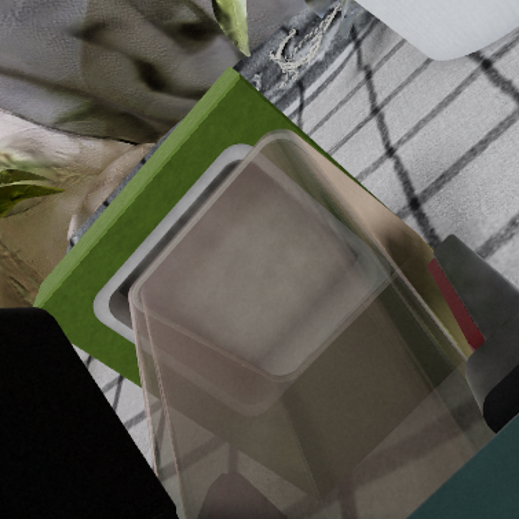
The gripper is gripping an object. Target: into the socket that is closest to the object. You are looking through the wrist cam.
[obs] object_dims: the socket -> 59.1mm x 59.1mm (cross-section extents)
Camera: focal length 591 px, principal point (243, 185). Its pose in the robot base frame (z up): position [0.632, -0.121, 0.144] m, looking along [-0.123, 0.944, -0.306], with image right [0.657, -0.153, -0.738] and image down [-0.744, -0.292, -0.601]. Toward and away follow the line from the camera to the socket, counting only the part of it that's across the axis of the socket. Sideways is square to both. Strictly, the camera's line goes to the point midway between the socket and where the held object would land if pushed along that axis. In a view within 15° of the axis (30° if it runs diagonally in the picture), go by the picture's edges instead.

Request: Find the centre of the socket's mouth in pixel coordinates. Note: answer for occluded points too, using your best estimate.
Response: (247, 290)

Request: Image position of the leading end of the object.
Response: (281, 269)

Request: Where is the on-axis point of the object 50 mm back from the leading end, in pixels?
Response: (359, 424)

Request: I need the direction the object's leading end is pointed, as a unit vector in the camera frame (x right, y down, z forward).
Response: [-0.23, -0.44, 0.87]

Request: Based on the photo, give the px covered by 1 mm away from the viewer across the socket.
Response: 3.1

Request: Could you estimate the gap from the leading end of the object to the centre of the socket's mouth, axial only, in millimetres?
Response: 17.9 mm

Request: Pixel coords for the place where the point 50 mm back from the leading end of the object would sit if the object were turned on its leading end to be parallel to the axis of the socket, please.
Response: (342, 391)

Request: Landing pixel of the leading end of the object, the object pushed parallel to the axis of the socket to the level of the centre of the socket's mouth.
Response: (268, 243)

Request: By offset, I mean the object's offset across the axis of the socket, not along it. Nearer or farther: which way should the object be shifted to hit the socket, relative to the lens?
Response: Farther

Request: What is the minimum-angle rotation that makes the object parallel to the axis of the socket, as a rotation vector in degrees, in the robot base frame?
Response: [-9, 0, 4]

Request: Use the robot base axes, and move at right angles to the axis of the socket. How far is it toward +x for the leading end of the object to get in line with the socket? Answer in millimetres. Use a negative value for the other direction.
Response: -14.7

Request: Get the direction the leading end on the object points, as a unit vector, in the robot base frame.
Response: [0.07, 0.98, 0.16]

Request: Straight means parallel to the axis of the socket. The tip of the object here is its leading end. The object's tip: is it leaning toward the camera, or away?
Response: toward

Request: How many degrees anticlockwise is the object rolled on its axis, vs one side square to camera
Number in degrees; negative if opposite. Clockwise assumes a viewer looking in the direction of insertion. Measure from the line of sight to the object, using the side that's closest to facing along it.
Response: +25

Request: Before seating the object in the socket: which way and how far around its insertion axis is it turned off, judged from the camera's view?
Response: counterclockwise 2°

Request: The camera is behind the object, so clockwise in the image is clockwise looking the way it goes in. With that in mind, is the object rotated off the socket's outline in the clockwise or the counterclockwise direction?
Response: It's rotated off in the counterclockwise direction.

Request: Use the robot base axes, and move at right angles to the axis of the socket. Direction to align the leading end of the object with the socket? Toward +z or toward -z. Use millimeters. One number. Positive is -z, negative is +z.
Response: +5.1

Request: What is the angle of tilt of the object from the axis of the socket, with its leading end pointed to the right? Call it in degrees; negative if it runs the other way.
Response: -1
